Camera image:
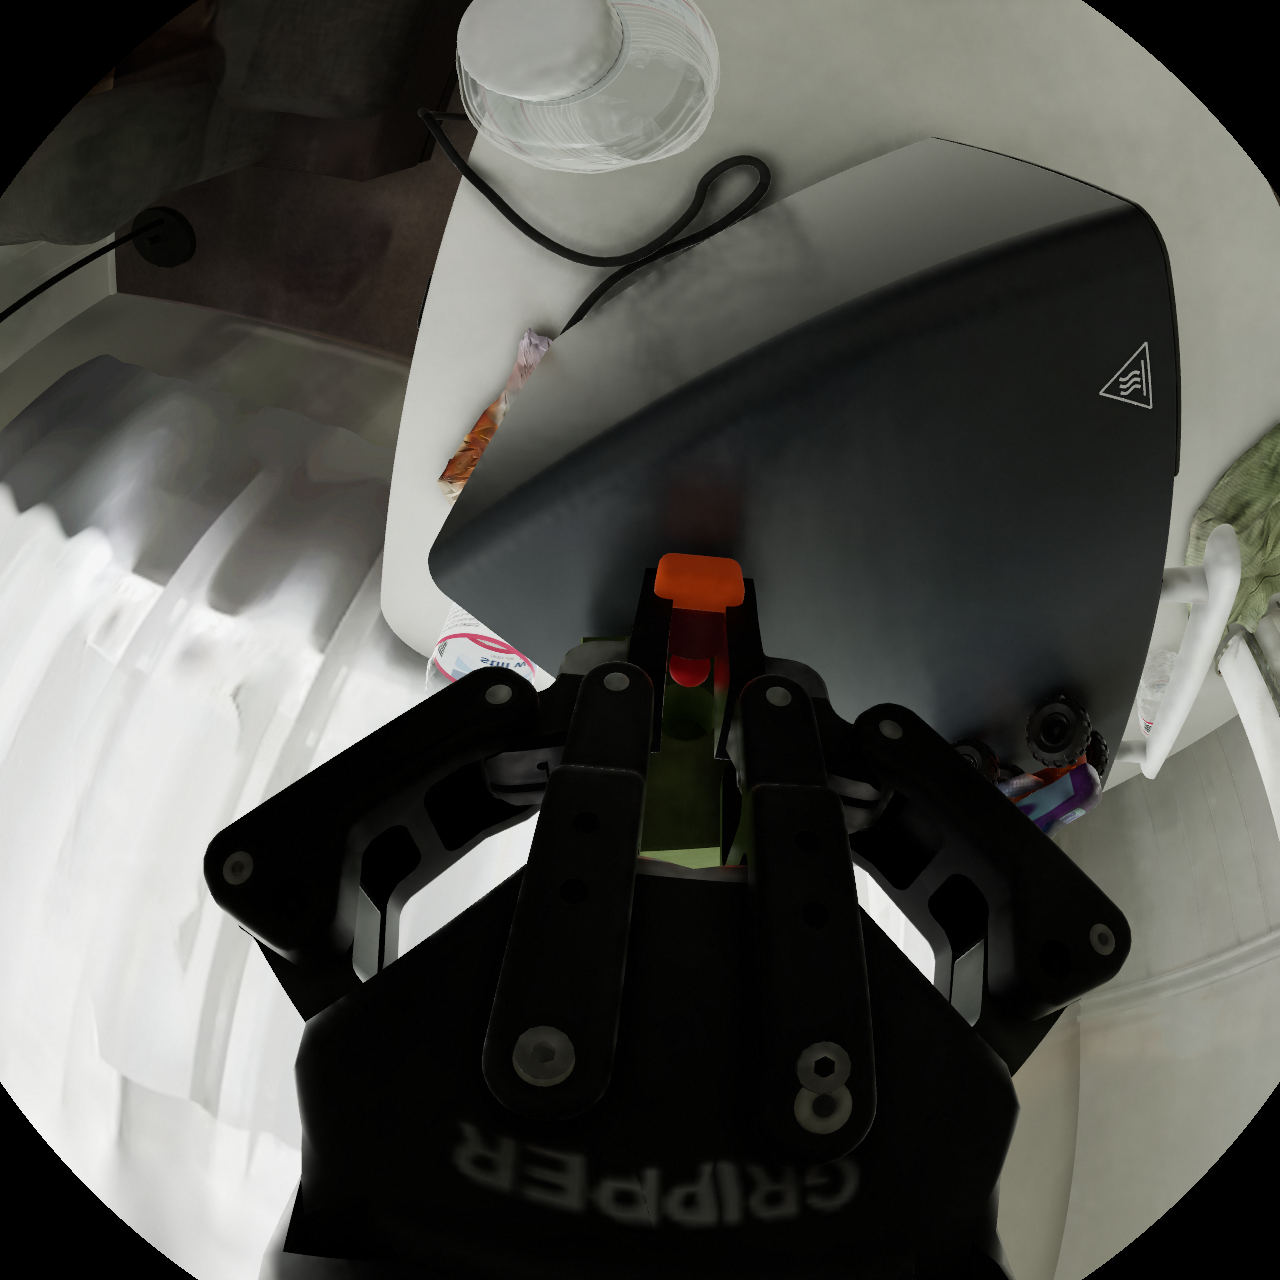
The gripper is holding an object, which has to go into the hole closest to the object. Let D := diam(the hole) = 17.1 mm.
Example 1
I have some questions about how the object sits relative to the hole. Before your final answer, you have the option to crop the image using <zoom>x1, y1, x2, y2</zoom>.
<zoom>580, 540, 820, 780</zoom>
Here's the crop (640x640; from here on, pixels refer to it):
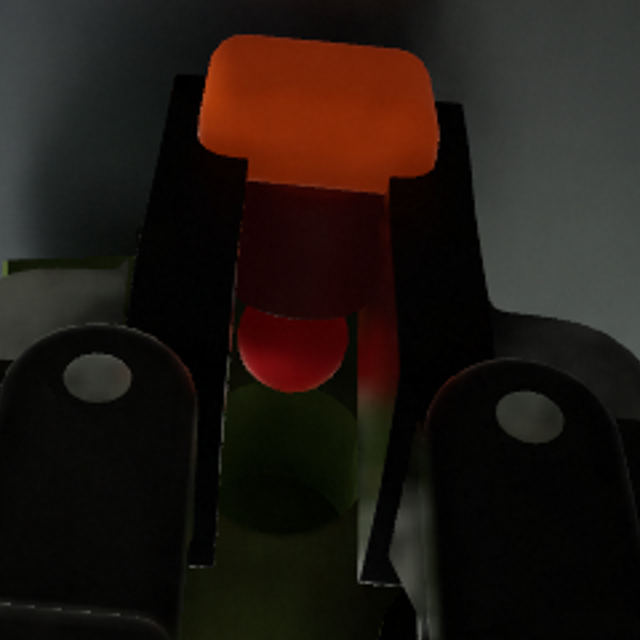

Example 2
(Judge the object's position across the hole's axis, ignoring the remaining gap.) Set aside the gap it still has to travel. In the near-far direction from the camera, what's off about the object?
It's too far from the camera.

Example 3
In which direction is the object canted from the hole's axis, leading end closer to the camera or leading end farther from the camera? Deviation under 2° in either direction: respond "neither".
closer

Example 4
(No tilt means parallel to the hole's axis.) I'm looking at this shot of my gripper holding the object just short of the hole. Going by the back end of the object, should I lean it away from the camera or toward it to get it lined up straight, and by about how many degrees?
Toward the camera, 22°

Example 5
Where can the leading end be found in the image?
(287, 382)

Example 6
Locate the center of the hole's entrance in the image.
(280, 455)

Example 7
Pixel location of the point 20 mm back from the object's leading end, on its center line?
(310, 188)

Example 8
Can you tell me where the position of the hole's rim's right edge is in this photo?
(369, 467)

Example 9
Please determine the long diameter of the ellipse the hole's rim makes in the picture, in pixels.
179

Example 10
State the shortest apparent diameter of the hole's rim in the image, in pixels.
153

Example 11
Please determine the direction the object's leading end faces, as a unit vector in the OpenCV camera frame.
[-0.05, 0.86, 0.51]

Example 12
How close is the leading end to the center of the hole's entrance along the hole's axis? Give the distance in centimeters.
0.82 cm

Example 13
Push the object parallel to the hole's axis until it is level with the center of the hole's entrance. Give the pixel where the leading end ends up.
(281, 429)

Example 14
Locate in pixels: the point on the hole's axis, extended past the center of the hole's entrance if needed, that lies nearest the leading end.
(286, 409)

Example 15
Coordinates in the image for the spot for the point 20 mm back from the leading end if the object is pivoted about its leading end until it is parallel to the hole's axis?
(305, 245)
